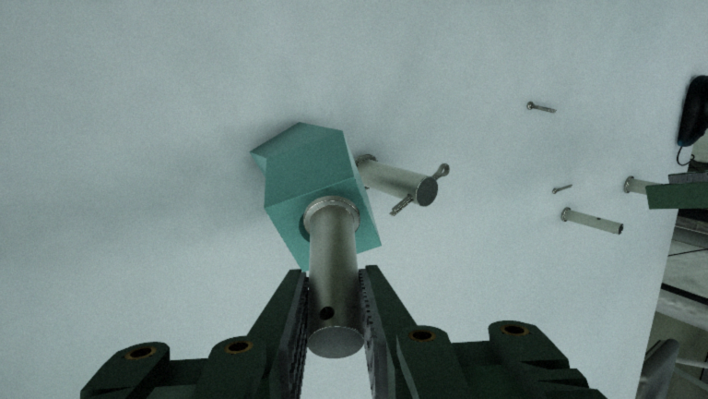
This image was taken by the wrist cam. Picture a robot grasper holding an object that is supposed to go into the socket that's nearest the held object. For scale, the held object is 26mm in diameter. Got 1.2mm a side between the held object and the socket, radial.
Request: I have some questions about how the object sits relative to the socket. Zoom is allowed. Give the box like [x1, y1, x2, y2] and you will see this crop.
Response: [150, 99, 450, 399]
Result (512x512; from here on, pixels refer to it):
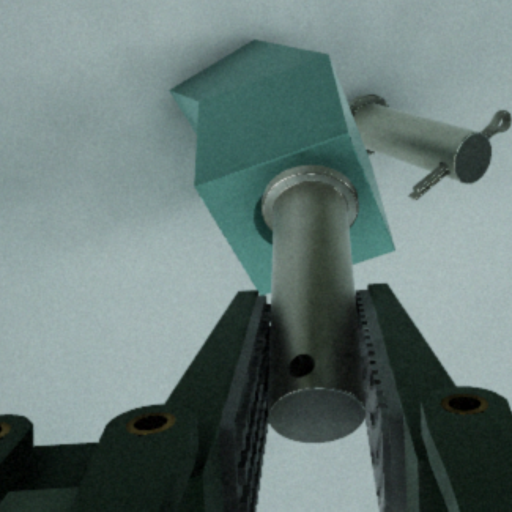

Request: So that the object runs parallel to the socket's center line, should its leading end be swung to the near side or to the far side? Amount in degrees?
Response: 0.8 degrees to the far side

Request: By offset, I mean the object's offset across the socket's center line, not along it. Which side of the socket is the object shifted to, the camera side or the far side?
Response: The camera side, 12 mm.

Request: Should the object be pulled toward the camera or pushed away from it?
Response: pushed

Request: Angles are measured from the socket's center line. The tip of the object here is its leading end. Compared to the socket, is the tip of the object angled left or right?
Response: Right.

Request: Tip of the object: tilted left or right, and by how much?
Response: Right by 4.4°

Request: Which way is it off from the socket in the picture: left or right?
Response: Right

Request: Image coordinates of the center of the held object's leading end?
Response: (310, 201)

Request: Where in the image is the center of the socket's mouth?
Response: (302, 215)

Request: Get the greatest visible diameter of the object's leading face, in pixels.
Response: 96

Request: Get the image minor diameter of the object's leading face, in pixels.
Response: 73

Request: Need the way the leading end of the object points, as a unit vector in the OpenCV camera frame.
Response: [-0.06, -0.61, 0.79]

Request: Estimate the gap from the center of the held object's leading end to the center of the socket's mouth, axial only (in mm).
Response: 9

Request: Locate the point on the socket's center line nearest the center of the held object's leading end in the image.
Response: (305, 237)

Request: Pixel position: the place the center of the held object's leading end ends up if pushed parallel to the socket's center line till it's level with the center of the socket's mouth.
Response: (307, 180)

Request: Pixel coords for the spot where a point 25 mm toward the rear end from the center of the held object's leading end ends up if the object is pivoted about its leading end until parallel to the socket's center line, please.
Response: (320, 266)
